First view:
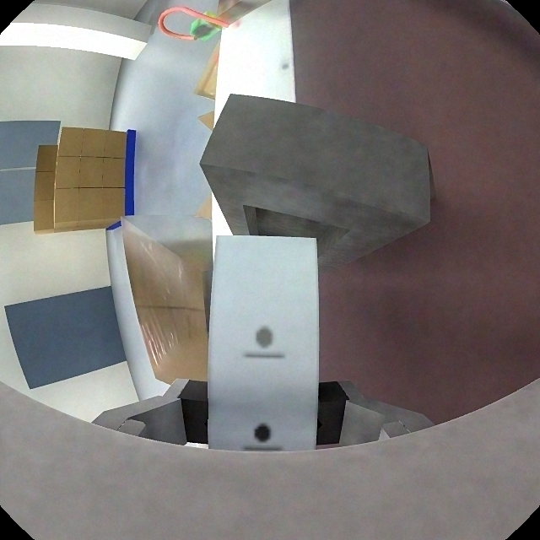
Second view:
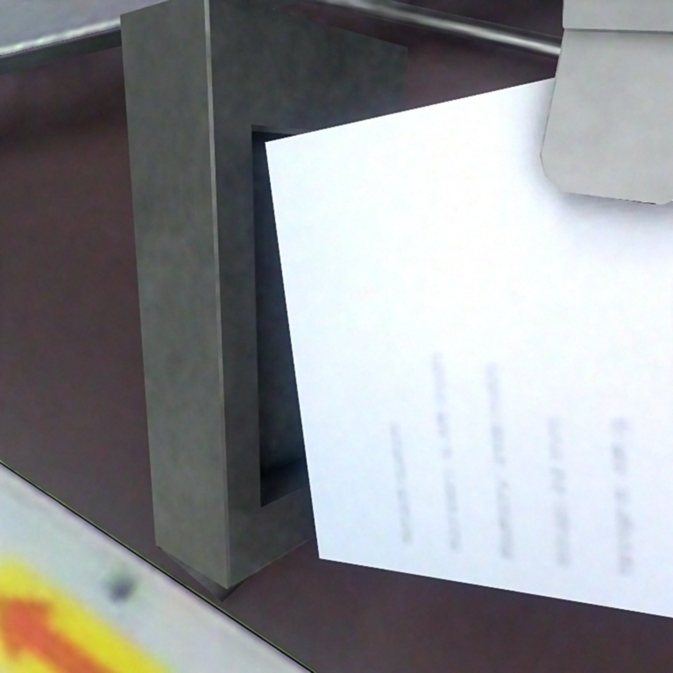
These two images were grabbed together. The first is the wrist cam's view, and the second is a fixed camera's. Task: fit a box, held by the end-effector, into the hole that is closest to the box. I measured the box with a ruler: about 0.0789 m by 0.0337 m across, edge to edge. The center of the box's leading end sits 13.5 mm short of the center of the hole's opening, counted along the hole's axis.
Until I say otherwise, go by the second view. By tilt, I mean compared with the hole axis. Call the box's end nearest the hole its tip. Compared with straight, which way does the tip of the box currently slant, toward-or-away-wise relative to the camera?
Toward the camera

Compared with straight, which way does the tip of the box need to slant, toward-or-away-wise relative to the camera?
Away from the camera

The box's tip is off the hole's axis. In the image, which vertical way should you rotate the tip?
Up

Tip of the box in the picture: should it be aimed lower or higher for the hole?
higher

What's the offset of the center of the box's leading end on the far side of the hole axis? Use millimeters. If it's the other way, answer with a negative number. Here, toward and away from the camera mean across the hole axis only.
-7
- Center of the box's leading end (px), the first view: [264, 269]
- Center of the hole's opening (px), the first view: [286, 245]
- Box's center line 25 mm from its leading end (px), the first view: [263, 321]
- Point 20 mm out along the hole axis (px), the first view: [277, 285]
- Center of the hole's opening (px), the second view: [315, 316]
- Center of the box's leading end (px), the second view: [337, 342]
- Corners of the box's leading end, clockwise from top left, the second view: [265, 142], [353, 153], [391, 490], [319, 558]
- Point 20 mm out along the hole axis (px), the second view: [385, 329]
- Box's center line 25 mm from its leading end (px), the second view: [452, 339]
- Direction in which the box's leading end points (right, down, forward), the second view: [-0.87, 0.03, 0.50]
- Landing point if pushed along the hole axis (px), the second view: [291, 333]
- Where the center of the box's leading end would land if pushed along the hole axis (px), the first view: [270, 242]

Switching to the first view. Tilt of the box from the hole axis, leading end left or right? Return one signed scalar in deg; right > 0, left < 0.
-12

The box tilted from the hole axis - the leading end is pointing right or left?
Left
